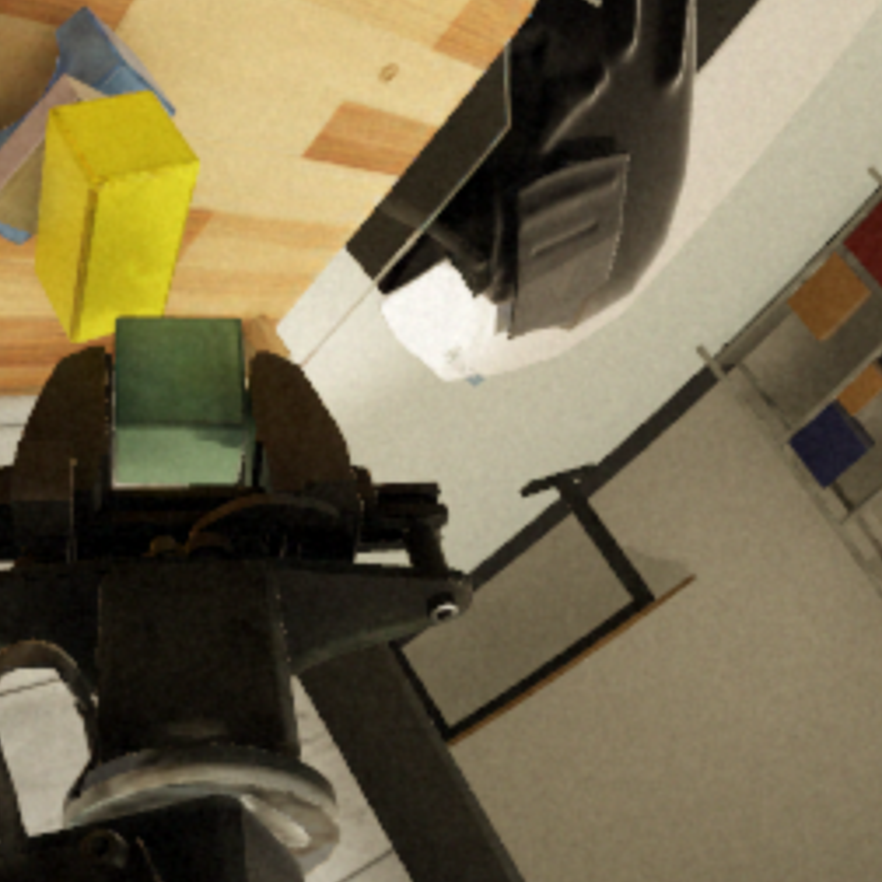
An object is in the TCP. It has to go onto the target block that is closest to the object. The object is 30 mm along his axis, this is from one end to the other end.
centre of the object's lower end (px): (176, 349)
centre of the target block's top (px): (133, 261)
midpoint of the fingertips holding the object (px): (179, 388)
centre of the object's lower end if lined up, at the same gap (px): (175, 332)
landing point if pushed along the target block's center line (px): (134, 279)
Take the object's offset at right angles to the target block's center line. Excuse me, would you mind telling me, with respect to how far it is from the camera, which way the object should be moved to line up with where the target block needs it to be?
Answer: Nearer the camera
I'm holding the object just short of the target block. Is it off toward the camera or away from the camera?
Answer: It's off away from the camera.
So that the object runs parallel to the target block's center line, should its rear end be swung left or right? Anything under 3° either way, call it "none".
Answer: right
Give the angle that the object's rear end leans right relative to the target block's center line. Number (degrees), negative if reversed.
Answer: -24
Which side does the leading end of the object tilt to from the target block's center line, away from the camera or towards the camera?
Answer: away
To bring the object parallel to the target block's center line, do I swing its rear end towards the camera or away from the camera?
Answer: away
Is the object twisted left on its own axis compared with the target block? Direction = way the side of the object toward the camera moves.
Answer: yes
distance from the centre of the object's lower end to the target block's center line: 7.4 mm
